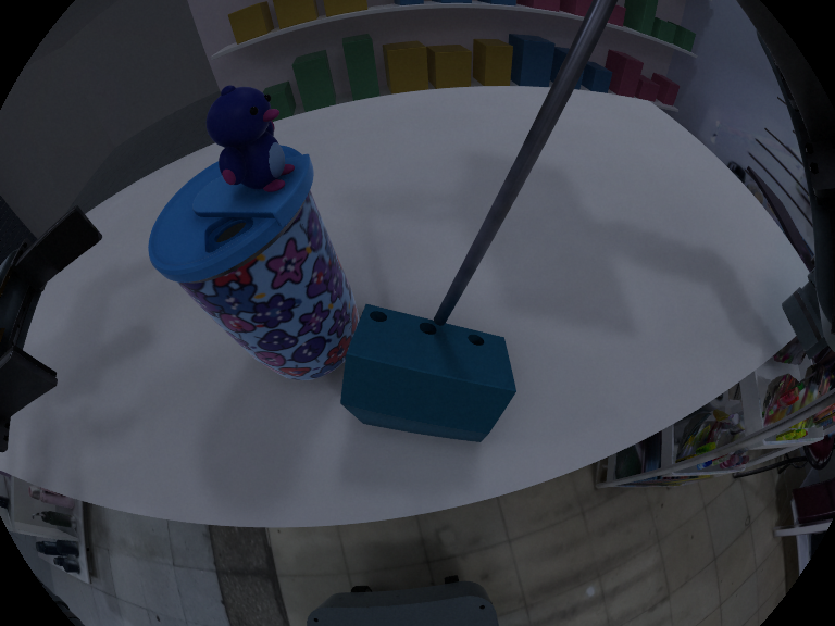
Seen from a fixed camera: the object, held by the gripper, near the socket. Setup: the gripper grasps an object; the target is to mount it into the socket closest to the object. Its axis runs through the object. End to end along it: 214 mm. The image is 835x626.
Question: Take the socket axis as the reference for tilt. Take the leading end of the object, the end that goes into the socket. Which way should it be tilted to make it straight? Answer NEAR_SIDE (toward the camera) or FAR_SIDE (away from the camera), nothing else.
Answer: NEAR_SIDE
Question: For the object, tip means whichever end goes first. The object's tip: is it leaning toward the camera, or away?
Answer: away
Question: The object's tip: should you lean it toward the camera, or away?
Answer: toward
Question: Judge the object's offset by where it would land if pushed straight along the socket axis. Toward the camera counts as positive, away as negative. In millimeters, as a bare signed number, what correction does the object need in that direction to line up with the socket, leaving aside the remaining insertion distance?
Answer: 1.7
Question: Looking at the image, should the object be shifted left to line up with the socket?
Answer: Yes
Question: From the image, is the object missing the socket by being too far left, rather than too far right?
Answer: No
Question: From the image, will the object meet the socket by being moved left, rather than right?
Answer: Yes
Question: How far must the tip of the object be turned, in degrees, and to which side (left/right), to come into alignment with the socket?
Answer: 7.0 degrees, right
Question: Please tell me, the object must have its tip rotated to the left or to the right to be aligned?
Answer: To the right.
